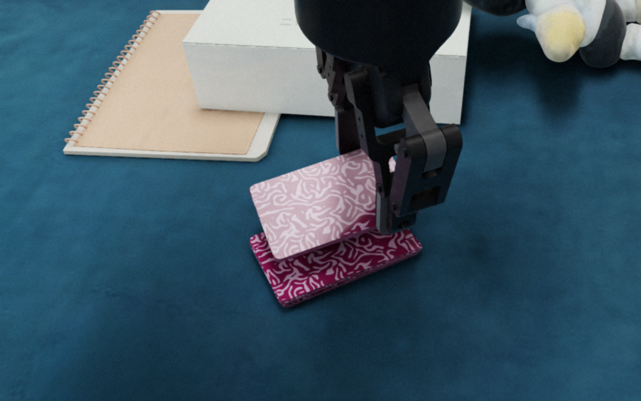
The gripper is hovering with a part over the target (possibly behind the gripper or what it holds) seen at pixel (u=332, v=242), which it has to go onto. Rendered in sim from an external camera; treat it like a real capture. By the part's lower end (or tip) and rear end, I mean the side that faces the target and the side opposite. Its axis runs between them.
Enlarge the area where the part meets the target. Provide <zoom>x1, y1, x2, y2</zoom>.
<zoom>210, 60, 510, 360</zoom>
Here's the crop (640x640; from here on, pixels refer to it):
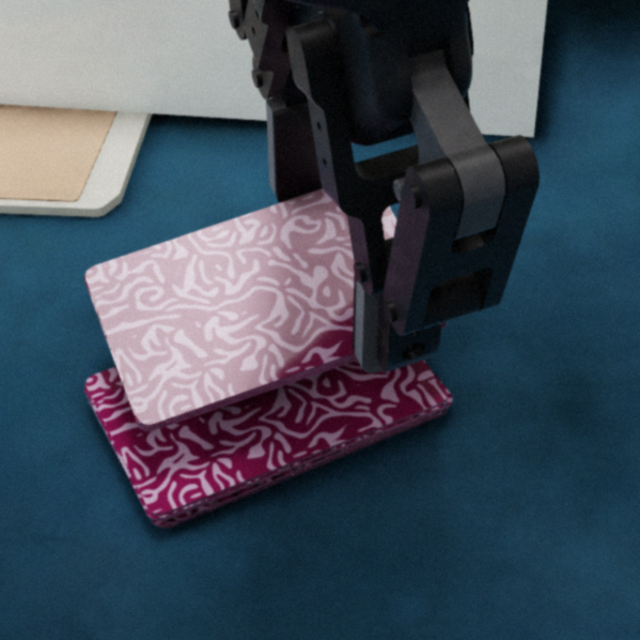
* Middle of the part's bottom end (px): (263, 301)
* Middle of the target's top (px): (262, 389)
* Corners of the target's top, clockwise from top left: (80, 378), (359, 275), (454, 400), (151, 520)
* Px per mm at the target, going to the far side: 2.6
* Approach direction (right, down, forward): [0.11, 0.74, 0.67]
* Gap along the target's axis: 18.6 mm
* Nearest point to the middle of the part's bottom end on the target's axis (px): (255, 340)
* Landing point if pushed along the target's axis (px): (269, 350)
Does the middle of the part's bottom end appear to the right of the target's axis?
Yes
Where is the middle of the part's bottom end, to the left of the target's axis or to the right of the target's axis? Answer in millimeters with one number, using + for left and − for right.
-3.4
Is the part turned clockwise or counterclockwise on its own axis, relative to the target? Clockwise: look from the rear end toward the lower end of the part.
Clockwise
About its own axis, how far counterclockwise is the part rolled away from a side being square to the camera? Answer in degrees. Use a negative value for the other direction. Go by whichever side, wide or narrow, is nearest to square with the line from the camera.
12
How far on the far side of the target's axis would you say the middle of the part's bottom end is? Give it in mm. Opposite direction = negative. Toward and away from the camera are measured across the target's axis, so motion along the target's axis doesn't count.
14.9
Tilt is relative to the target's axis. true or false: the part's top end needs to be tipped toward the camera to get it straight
false
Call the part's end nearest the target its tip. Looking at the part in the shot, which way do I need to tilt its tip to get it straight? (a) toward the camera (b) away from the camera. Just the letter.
a
